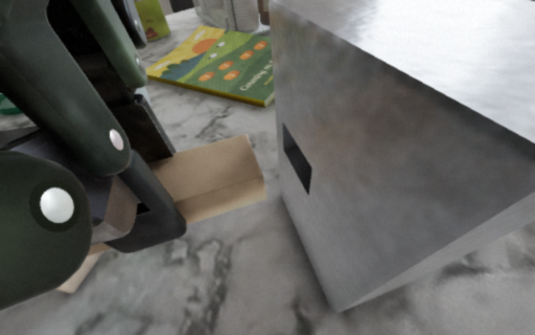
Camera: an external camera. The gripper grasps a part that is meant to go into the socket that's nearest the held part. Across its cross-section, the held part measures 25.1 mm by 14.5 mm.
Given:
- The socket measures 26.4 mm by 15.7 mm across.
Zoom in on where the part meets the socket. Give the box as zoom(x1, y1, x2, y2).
zoom(130, 40, 370, 280)
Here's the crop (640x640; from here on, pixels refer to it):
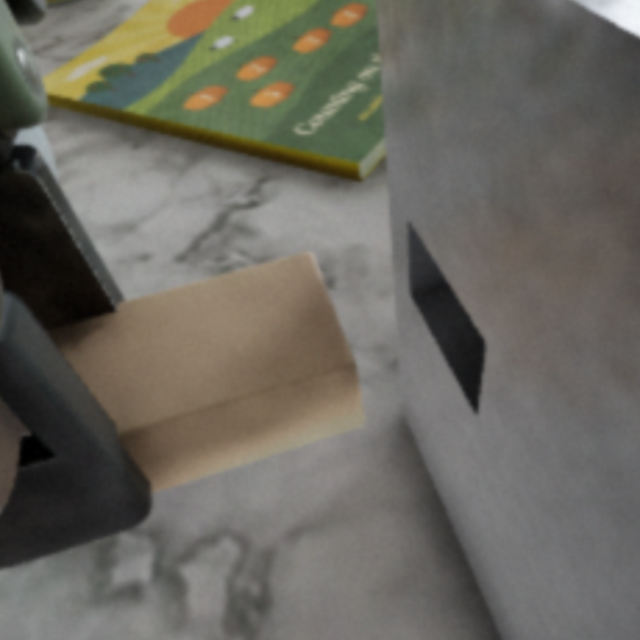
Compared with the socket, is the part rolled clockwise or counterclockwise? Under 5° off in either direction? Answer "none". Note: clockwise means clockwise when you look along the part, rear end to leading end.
none
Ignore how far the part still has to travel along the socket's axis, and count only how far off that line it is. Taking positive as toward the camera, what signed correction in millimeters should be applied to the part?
+6.4 mm
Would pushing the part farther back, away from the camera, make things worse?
Yes
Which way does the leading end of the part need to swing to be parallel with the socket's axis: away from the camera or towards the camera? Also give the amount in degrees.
0°
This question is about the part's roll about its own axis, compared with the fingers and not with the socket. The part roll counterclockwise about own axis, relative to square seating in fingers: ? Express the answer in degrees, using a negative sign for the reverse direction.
2
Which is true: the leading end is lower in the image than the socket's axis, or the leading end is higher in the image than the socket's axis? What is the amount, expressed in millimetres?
higher, 1.4 mm
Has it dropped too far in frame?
No
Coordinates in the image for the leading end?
[339, 334]
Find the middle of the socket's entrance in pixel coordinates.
[441, 314]
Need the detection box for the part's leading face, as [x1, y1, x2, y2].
[311, 247, 368, 427]
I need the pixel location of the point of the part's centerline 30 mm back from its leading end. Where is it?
[139, 393]
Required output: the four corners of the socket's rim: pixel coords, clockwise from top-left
[407, 217], [486, 343], [477, 417], [409, 293]
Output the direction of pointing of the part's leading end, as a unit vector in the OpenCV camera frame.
[0.95, -0.28, 0.13]
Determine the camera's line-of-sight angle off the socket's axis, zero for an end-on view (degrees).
74°
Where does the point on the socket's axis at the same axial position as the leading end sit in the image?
[345, 342]
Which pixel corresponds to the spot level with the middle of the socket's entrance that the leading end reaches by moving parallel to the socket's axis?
[427, 308]
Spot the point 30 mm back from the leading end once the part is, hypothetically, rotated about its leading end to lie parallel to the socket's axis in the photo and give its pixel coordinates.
[139, 393]
